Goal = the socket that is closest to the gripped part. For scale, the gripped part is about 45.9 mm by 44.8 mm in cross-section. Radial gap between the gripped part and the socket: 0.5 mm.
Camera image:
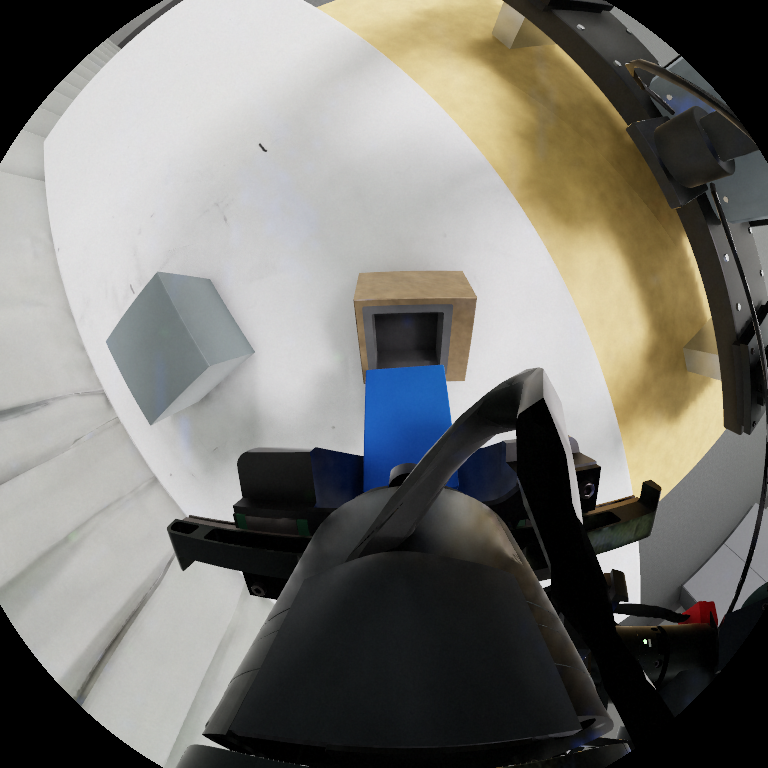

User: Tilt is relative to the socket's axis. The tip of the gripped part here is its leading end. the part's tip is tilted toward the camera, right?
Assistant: yes
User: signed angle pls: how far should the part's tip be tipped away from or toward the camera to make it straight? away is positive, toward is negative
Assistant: +14°
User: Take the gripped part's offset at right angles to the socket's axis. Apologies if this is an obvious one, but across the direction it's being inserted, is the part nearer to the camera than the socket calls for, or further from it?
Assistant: further
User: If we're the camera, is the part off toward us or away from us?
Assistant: away from us
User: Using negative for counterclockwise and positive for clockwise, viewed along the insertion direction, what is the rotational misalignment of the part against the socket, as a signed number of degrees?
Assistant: -4°
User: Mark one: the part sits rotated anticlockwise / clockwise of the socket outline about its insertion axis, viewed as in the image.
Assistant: anticlockwise
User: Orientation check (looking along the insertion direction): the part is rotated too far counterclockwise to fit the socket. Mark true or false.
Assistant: True
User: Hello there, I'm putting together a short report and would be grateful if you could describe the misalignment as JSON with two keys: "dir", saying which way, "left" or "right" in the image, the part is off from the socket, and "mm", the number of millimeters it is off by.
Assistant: {"dir": "left", "mm": 3.2}
